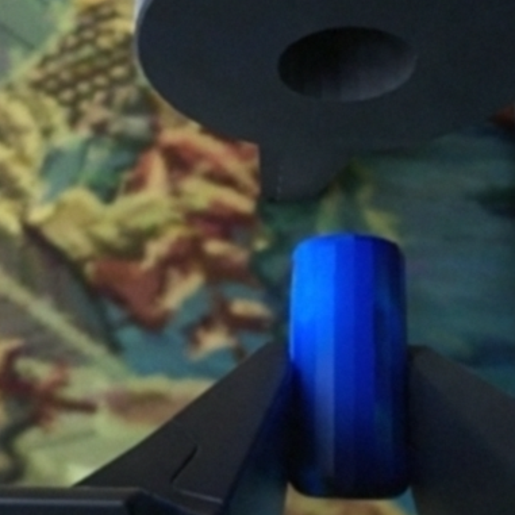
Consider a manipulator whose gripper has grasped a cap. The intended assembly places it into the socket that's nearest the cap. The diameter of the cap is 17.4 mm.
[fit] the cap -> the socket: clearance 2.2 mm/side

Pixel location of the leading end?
(348, 251)
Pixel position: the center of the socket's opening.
(345, 67)
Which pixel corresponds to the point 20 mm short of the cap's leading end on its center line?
(349, 380)
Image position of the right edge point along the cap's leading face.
(405, 251)
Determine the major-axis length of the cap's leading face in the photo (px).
112
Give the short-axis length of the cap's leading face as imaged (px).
35
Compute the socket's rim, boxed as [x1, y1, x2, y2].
[277, 26, 415, 101]
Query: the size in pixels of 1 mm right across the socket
6.3
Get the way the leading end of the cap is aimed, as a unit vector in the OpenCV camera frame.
[0.03, -0.94, 0.33]
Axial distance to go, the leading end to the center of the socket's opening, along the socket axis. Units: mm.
28.2 mm
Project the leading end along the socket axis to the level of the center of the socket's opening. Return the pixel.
(344, 91)
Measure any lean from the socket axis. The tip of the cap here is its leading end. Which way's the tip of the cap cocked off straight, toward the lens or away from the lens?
Away
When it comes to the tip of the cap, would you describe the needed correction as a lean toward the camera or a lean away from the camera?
Toward
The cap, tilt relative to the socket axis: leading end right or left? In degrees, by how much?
1.4° right
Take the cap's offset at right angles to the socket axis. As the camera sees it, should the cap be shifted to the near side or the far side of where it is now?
the near side
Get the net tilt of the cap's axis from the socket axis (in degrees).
2.4
